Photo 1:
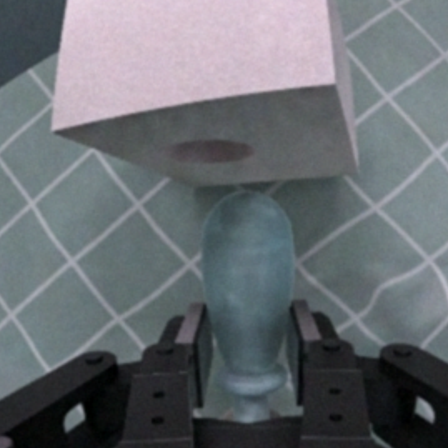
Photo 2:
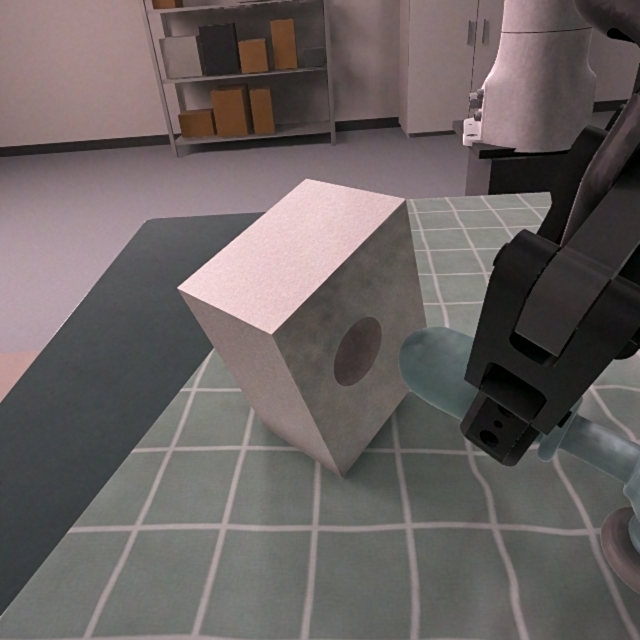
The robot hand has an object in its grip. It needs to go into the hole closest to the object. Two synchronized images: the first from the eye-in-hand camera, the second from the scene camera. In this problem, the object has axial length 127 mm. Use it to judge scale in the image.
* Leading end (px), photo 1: (245, 190)
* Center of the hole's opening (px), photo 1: (209, 152)
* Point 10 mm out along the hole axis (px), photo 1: (210, 180)
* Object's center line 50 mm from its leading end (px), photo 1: (249, 335)
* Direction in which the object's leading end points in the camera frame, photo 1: [-0.03, -1.00, -0.06]
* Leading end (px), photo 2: (403, 345)
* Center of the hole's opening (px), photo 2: (358, 351)
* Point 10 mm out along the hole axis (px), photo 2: (377, 360)
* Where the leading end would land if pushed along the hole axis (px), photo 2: (376, 334)
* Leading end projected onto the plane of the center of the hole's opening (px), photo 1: (244, 149)
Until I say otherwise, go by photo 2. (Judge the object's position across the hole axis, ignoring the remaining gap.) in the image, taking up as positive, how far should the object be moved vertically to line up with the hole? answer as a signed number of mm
-10 mm
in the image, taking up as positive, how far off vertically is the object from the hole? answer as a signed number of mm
+10 mm
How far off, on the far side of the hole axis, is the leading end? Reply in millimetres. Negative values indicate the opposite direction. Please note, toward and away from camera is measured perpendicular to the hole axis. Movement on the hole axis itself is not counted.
+8
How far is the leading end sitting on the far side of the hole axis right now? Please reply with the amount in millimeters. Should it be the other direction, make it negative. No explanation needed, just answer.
+8
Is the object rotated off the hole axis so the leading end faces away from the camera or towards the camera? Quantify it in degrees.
Towards, 5 deg
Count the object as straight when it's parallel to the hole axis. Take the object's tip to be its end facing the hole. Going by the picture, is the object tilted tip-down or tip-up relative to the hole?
tip-up
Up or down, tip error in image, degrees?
Up 5°
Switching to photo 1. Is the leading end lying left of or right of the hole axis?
Right
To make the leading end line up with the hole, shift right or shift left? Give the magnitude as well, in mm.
Left, 12 mm
